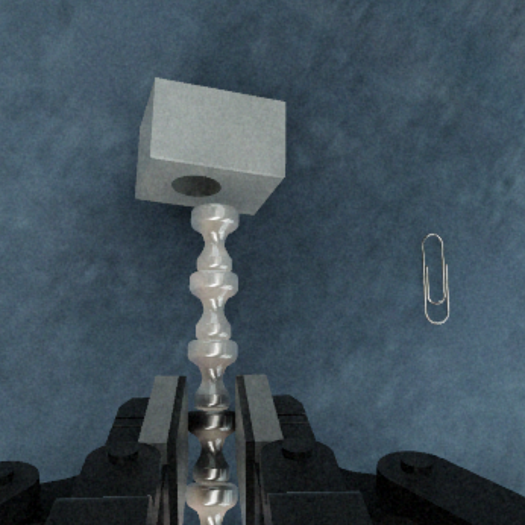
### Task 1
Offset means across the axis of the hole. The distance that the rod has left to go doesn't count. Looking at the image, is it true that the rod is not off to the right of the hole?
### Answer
No

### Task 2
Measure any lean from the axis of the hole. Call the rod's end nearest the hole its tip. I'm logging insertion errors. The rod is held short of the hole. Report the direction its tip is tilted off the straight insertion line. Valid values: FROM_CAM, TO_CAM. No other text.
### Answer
TO_CAM
